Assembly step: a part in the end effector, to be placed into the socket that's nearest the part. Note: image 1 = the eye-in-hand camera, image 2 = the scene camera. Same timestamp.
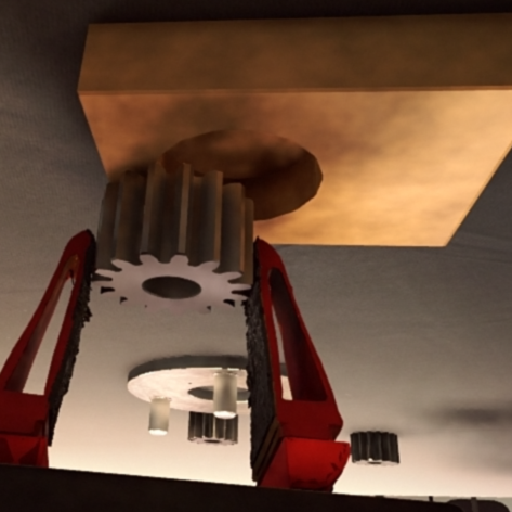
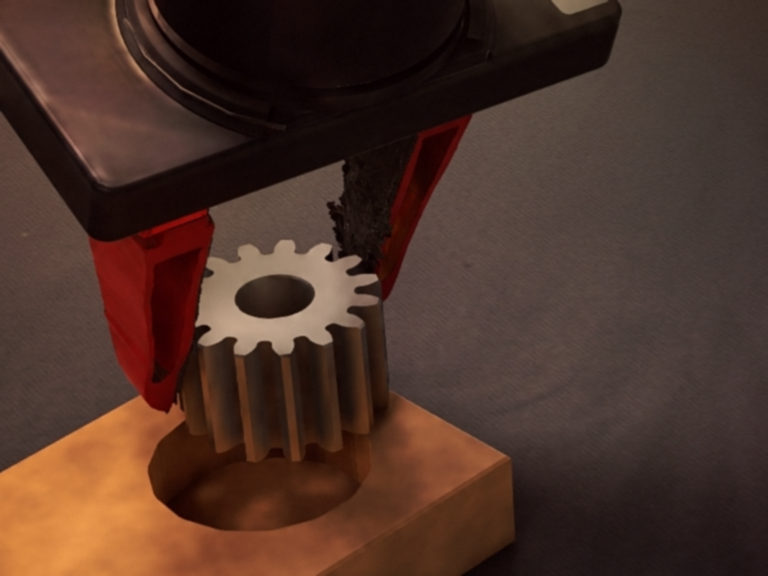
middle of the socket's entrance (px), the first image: [236, 181]
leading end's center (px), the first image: [177, 204]
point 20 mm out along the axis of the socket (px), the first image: [234, 250]
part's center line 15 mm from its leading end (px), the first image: [174, 252]
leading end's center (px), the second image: [286, 401]
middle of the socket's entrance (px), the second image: [260, 462]
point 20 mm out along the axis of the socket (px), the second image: [251, 378]
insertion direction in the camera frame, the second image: [0.06, 0.84, 0.54]
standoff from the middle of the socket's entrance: 0.6 mm
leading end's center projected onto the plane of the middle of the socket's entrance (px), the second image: [286, 404]
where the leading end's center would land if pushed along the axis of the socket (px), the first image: [177, 202]

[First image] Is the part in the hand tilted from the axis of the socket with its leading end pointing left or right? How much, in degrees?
0.2° left

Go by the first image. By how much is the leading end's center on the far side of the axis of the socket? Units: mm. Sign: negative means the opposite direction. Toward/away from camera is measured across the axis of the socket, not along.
12.2

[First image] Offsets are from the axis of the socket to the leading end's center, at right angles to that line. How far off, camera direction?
12.2 mm too far from the camera.

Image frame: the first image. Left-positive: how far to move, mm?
-15.6 mm

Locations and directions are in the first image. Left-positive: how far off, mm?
15.6 mm
